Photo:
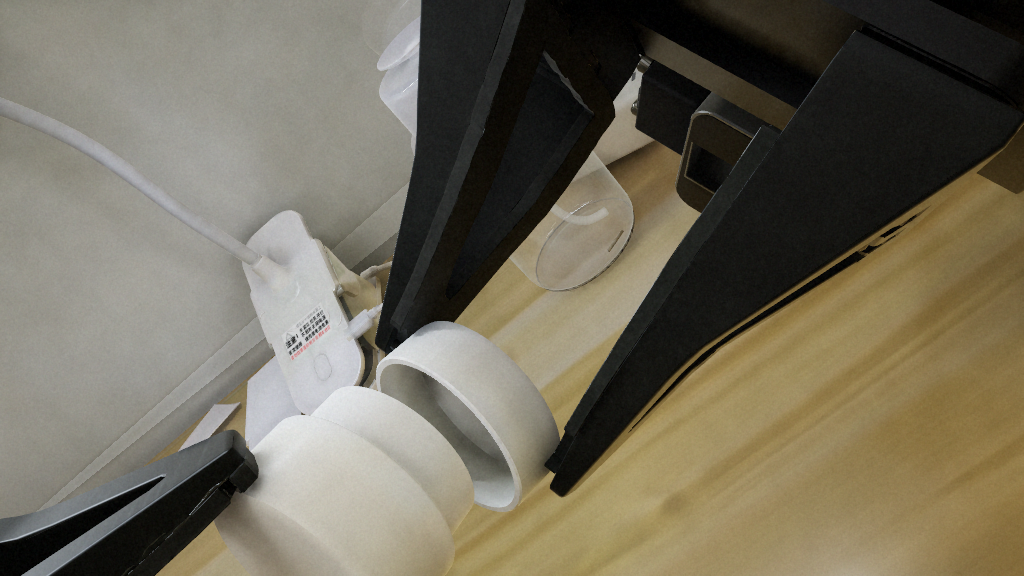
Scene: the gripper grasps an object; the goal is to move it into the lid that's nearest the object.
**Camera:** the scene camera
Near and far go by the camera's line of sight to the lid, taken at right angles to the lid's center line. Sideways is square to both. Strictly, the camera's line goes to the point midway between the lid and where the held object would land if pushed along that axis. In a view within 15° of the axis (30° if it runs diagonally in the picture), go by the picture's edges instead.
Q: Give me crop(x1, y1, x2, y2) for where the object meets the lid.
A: crop(330, 186, 720, 576)
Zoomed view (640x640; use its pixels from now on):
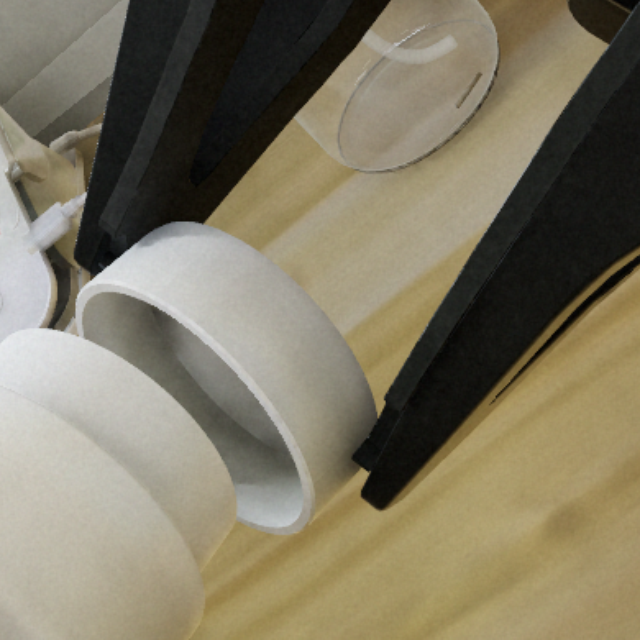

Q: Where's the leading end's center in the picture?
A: (111, 441)

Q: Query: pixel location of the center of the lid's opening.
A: (187, 412)

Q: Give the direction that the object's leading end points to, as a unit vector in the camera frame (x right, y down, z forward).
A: [0.50, -0.57, 0.65]

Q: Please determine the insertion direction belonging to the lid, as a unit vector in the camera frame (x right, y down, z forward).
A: [0.64, -0.55, 0.53]

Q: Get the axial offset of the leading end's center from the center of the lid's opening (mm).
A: 8.8 mm

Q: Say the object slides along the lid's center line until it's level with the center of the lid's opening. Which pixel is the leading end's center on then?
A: (174, 383)

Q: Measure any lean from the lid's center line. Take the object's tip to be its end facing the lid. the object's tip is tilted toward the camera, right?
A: no

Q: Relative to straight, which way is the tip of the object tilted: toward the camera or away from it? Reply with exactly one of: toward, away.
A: away

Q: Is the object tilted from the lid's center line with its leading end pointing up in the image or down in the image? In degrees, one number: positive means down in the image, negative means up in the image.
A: -7

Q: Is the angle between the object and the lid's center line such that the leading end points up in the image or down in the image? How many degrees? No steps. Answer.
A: Up, 7°

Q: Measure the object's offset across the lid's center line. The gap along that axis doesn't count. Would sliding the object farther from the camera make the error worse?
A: No

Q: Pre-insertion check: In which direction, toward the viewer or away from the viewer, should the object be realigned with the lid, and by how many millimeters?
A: Away from the viewer, 2.6 mm

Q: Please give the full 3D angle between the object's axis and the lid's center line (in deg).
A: 11°
